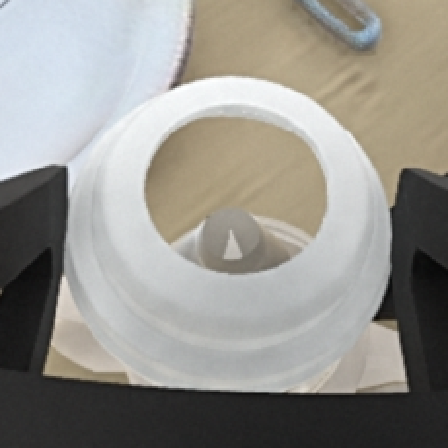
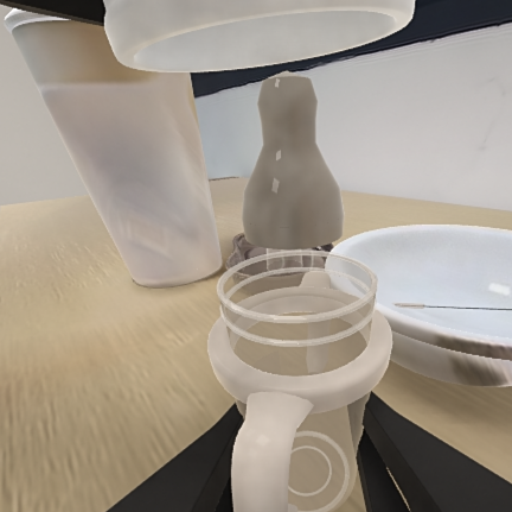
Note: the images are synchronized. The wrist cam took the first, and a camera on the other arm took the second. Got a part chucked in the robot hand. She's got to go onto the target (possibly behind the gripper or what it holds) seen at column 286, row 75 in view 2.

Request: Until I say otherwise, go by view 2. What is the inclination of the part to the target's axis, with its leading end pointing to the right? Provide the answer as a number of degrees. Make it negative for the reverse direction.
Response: +5
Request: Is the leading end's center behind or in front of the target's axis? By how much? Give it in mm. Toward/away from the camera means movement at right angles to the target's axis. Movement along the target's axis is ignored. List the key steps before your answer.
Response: View 2: leading end at [265, 50], target at [286, 75]
View 1: leading end at [227, 242], target at [231, 231]
Let g be the gap along the axis, d the offset away from view 2's camera, and s the offset to the right in view 2
s ≈ -3.6 mm
In view 2 it looks 3.5 mm out along the axis: 0.99 g - 0.13 d = 3.5
In view 1 it looks -0.7 mm across the axis (right is positive): -1.0 d - 0.03 s = -0.7
Solving: g = 3.6 mm, d = 0.8 mm
=> 0.8 mm behind
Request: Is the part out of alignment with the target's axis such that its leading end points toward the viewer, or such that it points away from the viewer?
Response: Away
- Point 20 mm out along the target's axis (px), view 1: [230, 175]
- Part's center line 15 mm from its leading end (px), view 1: [233, 209]
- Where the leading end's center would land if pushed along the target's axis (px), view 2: [267, 77]
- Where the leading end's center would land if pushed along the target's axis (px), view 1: [227, 251]
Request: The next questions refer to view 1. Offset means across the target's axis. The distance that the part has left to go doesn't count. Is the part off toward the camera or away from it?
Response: toward
